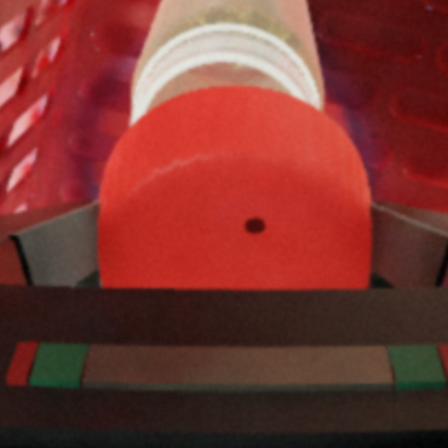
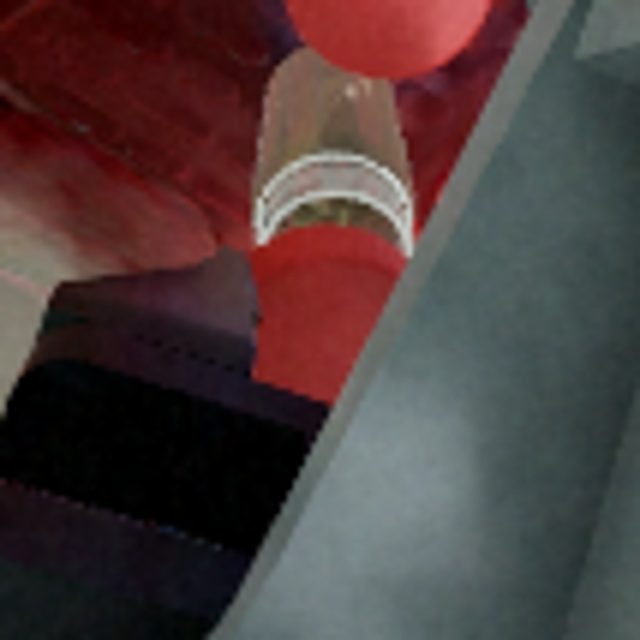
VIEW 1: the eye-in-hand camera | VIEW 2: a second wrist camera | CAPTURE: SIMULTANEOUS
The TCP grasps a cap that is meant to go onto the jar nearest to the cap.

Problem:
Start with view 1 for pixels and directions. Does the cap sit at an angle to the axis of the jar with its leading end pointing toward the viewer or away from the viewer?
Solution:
Toward
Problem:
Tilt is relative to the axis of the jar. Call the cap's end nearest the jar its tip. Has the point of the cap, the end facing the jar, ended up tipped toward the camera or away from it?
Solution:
Toward the camera
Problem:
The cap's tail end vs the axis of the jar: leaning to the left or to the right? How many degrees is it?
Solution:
1.7° right
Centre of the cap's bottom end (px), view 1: (234, 200)
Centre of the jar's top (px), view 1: (223, 143)
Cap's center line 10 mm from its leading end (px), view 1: (234, 239)
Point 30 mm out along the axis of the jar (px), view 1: (218, 211)
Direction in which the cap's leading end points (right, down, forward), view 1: [0.04, -0.46, 0.89]
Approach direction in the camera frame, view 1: [0.06, -0.27, 0.96]
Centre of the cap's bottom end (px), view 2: (325, 329)
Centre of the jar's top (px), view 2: (335, 260)
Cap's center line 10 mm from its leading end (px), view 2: (329, 352)
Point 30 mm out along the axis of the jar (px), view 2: (338, 342)
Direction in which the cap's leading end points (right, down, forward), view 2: [-0.06, -0.23, 0.97]
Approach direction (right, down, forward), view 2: [0.00, -0.42, 0.91]
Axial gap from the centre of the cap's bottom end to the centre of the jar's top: 26.7 mm
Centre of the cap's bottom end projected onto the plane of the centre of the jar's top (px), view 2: (324, 258)
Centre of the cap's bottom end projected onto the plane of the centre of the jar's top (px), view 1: (237, 141)
